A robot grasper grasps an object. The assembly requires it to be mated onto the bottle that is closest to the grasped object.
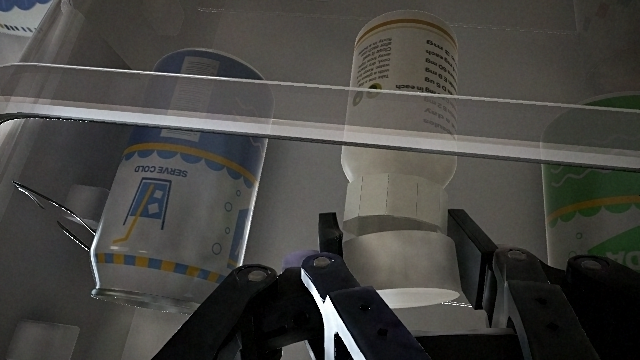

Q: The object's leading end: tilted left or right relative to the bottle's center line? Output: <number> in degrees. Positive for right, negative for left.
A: -10

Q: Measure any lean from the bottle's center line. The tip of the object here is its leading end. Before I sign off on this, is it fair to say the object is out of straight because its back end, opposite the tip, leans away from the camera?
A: No

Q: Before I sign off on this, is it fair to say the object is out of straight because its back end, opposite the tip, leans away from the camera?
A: No

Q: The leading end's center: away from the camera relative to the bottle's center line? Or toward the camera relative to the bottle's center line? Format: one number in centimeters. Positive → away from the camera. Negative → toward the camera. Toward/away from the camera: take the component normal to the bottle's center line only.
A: 0.5

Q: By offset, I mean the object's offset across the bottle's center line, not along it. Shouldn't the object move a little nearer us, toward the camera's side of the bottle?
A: Yes

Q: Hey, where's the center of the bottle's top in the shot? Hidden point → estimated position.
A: [392, 232]

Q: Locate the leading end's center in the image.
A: [393, 248]

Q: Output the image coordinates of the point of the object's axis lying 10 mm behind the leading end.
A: [396, 275]

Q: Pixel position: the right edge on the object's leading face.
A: [453, 244]

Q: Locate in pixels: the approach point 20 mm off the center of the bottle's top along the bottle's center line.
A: [388, 287]

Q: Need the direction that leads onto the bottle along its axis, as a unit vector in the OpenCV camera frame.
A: [0.14, -0.92, 0.37]

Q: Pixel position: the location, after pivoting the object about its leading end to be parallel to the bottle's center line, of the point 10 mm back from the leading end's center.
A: [391, 275]

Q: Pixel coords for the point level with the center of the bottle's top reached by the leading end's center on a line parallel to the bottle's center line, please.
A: [394, 236]

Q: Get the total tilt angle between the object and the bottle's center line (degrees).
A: 10
